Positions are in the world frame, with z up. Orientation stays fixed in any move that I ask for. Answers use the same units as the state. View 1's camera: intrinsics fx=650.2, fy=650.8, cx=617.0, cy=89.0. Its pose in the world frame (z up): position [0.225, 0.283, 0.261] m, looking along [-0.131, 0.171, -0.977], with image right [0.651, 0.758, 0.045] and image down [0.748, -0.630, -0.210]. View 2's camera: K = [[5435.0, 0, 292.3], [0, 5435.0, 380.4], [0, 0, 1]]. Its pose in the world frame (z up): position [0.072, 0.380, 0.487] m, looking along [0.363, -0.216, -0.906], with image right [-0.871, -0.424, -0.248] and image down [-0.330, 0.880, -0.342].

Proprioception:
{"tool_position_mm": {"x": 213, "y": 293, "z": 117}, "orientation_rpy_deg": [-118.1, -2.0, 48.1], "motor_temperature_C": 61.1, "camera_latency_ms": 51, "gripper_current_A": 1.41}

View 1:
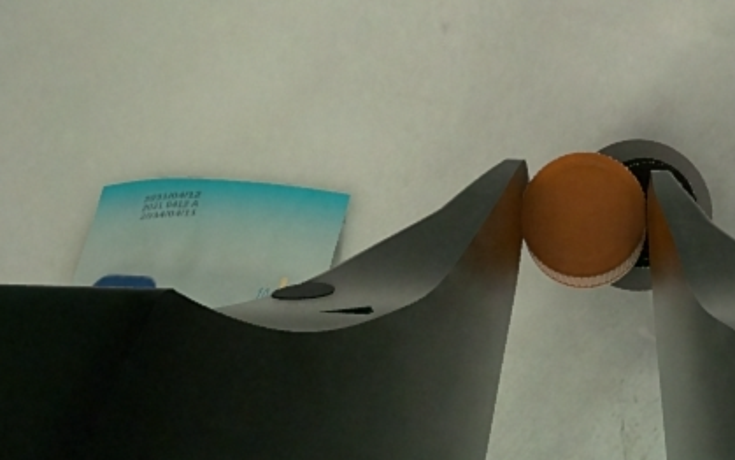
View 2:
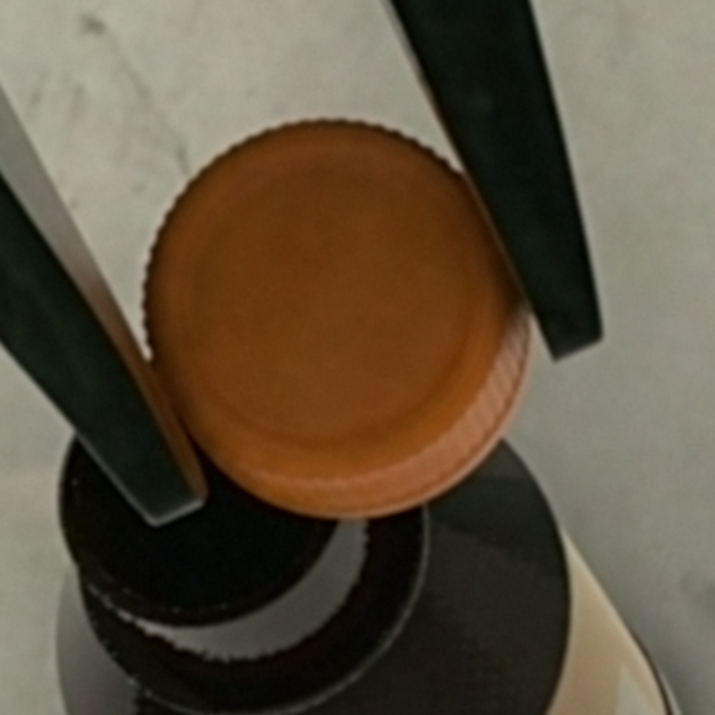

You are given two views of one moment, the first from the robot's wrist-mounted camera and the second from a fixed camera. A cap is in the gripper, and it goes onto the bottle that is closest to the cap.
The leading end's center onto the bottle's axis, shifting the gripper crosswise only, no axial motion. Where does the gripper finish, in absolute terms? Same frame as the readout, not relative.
{"x": 220, "y": 308, "z": 117}
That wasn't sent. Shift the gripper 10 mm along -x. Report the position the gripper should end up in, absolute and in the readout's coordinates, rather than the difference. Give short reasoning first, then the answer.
Now at {"x": 213, "y": 293, "z": 117}
Move by {"x": -10, "y": 0, "z": 0}
x: 213 - 10 = 203
y: 293 + 0 = 293
z: 117 + 0 = 117
So: {"x": 203, "y": 293, "z": 117}
